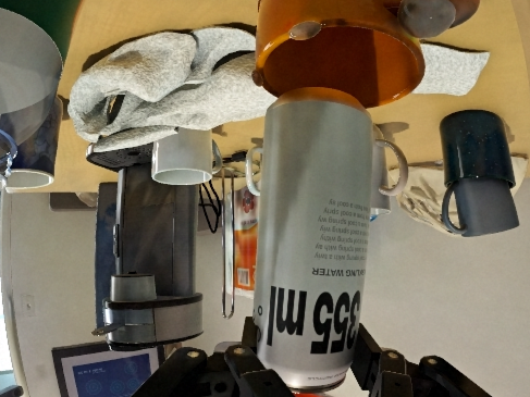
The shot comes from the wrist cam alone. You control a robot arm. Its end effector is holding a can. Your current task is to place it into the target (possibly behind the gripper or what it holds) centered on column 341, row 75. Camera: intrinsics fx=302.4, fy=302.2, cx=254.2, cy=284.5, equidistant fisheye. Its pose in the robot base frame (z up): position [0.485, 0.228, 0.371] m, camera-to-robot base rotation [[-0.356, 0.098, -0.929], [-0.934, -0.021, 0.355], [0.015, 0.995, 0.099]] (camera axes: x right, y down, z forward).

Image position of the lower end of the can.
(319, 105)

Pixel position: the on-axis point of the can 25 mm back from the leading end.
(317, 146)

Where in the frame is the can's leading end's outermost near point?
(314, 85)

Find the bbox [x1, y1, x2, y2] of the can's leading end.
[275, 85, 362, 120]

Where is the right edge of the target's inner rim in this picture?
(417, 77)

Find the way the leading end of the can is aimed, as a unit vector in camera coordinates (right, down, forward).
[0.06, -0.98, -0.17]

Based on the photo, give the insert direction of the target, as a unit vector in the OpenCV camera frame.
[-0.02, -0.99, -0.10]

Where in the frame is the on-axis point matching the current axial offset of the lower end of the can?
(343, 90)

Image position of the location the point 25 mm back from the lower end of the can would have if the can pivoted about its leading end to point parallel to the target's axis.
(322, 145)

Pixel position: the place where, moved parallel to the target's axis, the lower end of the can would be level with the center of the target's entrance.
(317, 91)

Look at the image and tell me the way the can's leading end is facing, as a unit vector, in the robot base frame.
[0.04, -0.10, -0.99]

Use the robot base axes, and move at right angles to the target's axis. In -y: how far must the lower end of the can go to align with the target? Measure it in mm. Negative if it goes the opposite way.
15

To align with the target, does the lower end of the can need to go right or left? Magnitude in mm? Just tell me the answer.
14 mm right

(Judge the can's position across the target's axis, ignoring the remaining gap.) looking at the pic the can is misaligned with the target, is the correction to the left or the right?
to the right

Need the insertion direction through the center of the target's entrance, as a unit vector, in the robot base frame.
[0.00, 0.00, -1.00]

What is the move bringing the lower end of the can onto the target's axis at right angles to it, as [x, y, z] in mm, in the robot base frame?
[13.9, -14.8, 0.0]

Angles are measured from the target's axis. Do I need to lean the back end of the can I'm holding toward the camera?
Yes.

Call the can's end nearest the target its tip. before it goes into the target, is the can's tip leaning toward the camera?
yes

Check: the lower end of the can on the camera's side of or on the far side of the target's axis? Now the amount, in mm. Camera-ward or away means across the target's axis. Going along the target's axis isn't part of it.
15 mm to the far side

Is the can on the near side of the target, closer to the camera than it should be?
No
